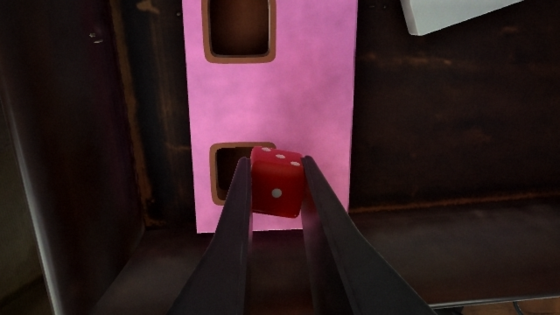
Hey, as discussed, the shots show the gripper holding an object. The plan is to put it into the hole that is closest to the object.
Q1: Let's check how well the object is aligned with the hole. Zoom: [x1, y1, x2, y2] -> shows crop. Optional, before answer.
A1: [170, 70, 350, 250]
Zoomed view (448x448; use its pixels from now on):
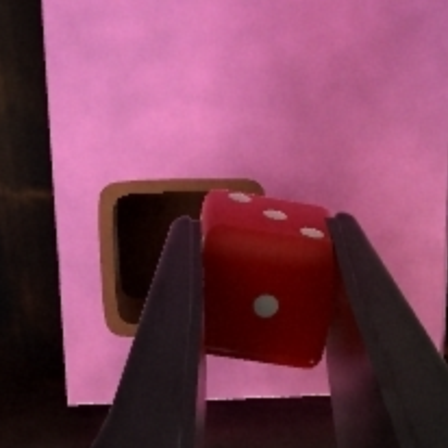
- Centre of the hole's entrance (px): (184, 259)
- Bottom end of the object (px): (257, 251)
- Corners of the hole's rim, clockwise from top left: (110, 193), (253, 190), (254, 321), (117, 326)
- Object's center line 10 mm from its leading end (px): (263, 286)
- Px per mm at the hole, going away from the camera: 7.6
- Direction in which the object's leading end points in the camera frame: [-0.07, -0.35, 0.93]
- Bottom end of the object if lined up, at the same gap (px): (184, 287)
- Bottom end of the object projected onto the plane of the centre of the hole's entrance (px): (252, 224)
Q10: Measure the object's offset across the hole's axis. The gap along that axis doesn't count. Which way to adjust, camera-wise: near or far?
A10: Far.
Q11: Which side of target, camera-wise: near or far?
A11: Near.
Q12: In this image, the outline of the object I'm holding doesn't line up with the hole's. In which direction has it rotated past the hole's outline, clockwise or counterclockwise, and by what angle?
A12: Clockwise, 11.4°.
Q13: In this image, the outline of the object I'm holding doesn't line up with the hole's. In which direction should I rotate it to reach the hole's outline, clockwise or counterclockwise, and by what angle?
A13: Counterclockwise, 11.4°.
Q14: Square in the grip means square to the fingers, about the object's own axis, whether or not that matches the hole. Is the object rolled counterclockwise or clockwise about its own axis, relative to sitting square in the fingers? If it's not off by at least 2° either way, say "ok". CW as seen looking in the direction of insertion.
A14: Clockwise
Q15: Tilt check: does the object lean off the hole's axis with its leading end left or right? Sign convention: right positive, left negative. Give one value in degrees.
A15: 0.8
